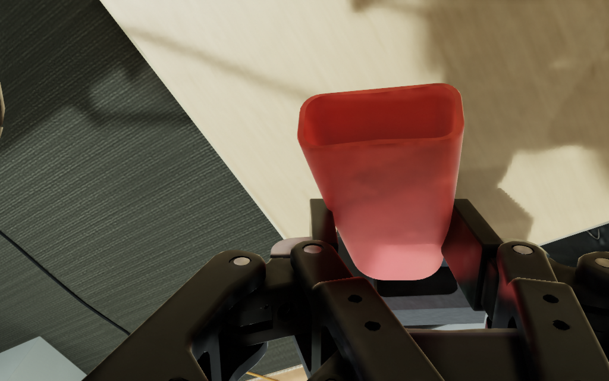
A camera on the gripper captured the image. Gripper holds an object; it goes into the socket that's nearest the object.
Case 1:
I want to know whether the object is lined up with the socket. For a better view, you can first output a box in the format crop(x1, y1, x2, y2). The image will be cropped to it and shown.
crop(220, 20, 580, 380)
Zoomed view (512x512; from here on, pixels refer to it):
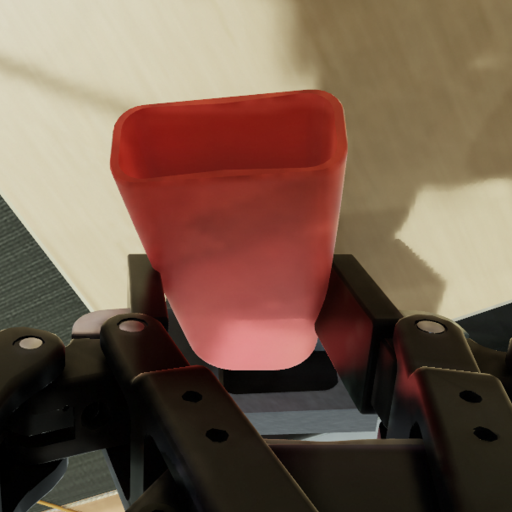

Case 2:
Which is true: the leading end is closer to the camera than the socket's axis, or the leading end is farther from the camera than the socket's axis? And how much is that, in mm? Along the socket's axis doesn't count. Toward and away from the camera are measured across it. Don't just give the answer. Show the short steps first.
Leading end at (254, 349), socket at (277, 363)
Gap along the axis ≈ 13.0 mm
Pushed straight in, it lands at (258, 366)
Its miss has a component of 0.4 px closer to the camera
Scale that way ≈ 2.87 px/mm
Offset = 0.4 / 2.87 = 0.1 mm
Final answer: 0.1 mm closer

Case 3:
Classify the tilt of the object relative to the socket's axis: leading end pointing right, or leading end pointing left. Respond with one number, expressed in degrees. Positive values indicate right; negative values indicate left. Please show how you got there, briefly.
Leading end at (254, 349)
50 mm back along its center line: (244, 274)
If it were straight, that would be at (239, 264)
The difference has a component of 3.2 px right
At about 4.04 px/mm, that's 3.2 / 4.04 = 0.8 mm
Its tail end leans asin(0.8 / 50) = 1° that way, so its leading end points left
Final answer: -1

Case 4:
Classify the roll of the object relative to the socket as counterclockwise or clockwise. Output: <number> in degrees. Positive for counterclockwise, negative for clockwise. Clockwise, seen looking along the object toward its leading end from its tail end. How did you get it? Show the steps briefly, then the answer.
Across its leading end, its midline runs from (223, 349) to (287, 348)
Matched to the socket, that would run from (223, 350) to (287, 347)
So it's rolled about 2° clockwise
Final answer: -2

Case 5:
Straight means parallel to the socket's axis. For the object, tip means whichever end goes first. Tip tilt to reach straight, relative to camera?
4° toward the camera.

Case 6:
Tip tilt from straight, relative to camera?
4° away from the camera.

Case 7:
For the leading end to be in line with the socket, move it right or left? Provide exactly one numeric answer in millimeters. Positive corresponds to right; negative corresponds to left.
6.2

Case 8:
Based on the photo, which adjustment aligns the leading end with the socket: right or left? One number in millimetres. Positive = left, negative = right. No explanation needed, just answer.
-6.2
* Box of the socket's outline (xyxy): [218, 333, 339, 394]
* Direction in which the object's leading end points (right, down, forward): [0.22, 0.50, 0.84]
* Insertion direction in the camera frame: [0.24, 0.55, 0.80]
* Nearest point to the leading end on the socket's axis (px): (275, 346)
